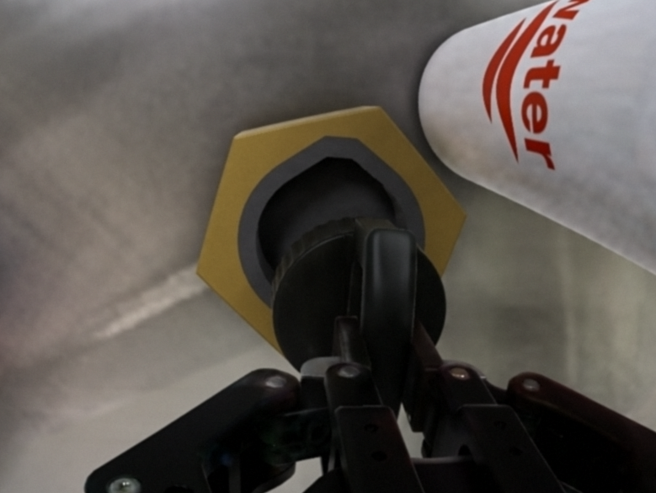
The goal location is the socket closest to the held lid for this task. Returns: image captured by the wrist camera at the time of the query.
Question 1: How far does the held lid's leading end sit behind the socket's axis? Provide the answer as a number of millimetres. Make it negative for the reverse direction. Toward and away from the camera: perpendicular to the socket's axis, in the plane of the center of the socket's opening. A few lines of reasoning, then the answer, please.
Leading end at (353,296), socket at (332,242)
Gap along the axis ≈ 27.2 mm
Pushed straight in, it lands at (345,275)
Its miss has a component of 35.3 px away from the viewer
Scale that way ≈ 2.05 px/mm
Offset = 35.3 / 2.05 = 17.2 mm
So: +17.2
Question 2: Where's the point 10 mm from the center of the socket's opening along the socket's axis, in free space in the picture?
(334,248)
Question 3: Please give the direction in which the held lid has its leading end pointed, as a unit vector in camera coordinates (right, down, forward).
[-0.09, -0.37, 0.93]
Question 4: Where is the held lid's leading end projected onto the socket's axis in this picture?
(339,260)
